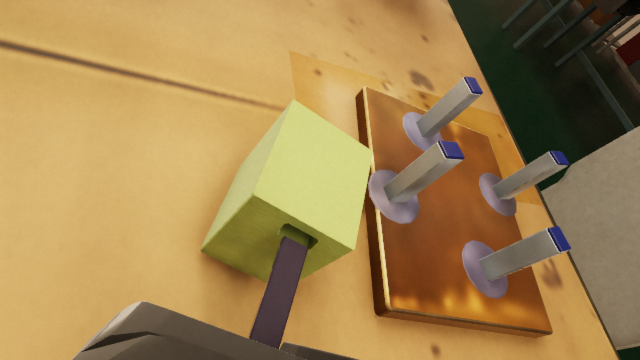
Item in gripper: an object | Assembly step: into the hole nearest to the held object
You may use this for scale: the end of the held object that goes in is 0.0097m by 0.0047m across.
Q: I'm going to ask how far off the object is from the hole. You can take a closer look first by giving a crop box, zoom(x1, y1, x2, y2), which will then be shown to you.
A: zoom(210, 190, 380, 360)
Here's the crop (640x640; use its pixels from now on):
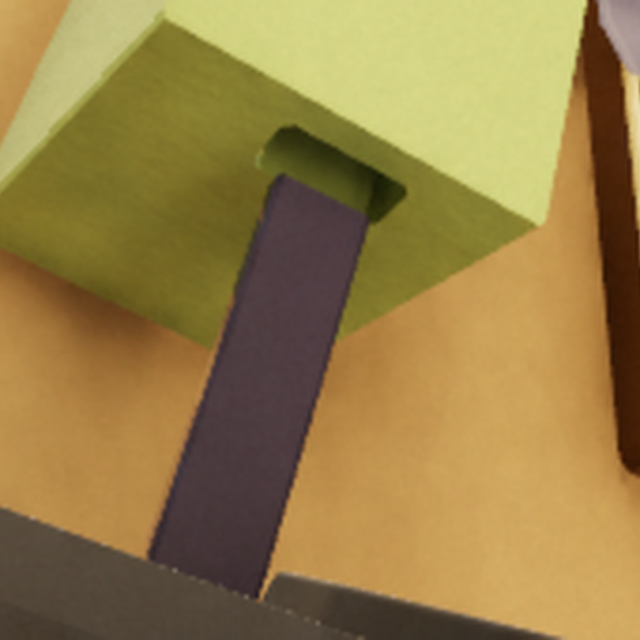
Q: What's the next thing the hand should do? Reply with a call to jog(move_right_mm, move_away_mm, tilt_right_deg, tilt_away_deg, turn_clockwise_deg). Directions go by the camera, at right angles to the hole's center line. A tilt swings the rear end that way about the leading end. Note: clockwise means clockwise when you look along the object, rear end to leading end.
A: jog(0.2, 2.4, 1, -3, 3)
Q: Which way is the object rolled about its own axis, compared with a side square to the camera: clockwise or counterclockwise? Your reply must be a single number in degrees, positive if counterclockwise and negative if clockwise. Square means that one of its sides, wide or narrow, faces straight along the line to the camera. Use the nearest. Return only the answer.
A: -18
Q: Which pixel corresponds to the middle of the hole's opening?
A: [330, 177]
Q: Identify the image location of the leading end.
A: [320, 199]
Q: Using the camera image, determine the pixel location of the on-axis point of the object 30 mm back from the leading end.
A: [207, 549]
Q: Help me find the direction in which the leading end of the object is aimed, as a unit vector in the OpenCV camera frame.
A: [0.24, -0.76, 0.60]
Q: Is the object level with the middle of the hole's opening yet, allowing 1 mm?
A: No
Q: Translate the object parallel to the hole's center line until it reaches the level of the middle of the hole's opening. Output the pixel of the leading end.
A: [331, 162]
